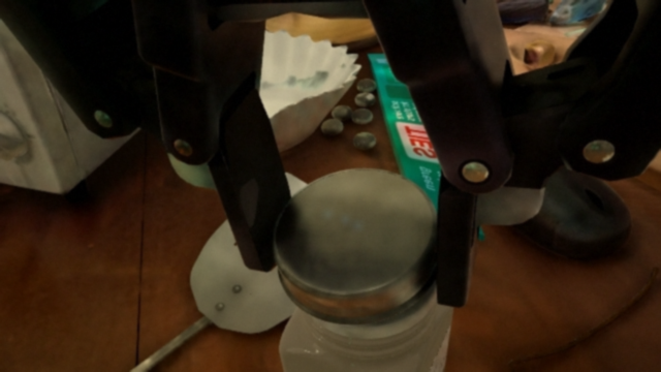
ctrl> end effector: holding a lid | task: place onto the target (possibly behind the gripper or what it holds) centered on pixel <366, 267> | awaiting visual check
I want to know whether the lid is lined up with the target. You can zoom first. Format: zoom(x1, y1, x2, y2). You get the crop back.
zoom(160, 52, 480, 372)
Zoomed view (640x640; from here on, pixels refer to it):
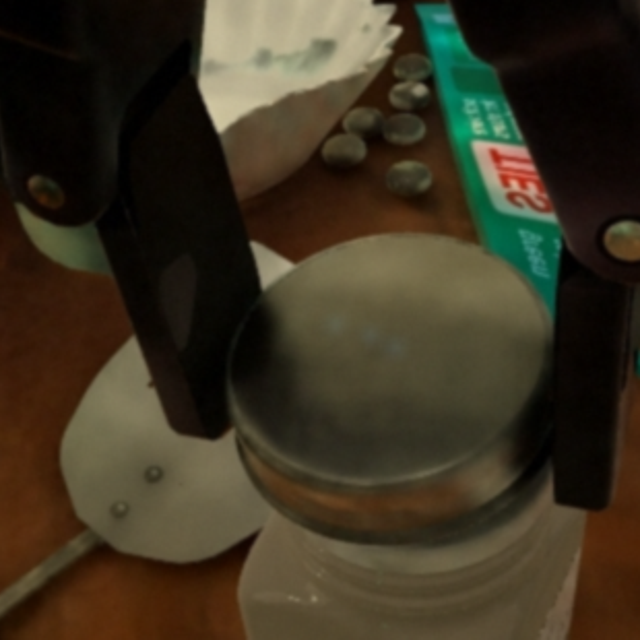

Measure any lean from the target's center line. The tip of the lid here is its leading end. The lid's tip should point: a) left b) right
a

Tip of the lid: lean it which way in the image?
Left

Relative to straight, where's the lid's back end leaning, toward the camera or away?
It's leaning toward the camera.

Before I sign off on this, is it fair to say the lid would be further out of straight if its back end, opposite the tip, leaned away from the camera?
No
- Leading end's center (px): (396, 399)
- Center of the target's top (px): (412, 431)
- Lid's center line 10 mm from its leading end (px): (386, 351)
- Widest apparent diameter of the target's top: 284 px
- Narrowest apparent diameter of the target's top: 208 px
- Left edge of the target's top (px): (270, 436)
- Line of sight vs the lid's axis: 39°
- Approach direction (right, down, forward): [0.07, 0.79, 0.61]
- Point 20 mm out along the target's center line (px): (408, 321)
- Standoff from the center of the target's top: 5.9 mm
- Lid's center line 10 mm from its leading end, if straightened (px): (394, 343)
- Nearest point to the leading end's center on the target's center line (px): (411, 401)
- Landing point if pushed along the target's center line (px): (398, 429)
